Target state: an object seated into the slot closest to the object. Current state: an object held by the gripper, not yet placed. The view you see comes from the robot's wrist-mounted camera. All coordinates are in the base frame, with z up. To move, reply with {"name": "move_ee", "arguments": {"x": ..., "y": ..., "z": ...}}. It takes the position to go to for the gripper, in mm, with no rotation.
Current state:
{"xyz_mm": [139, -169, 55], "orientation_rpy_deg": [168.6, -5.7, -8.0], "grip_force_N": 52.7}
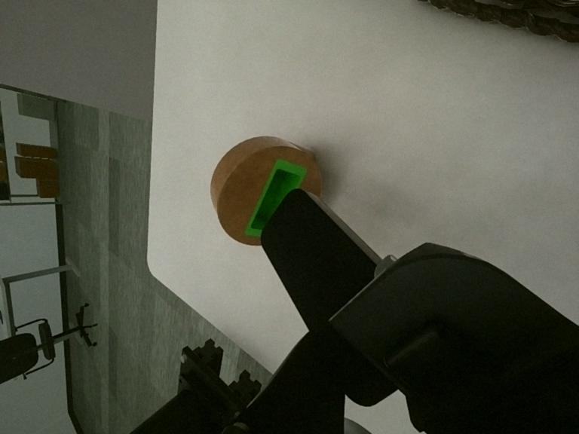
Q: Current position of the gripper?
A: [139, -169, 55]
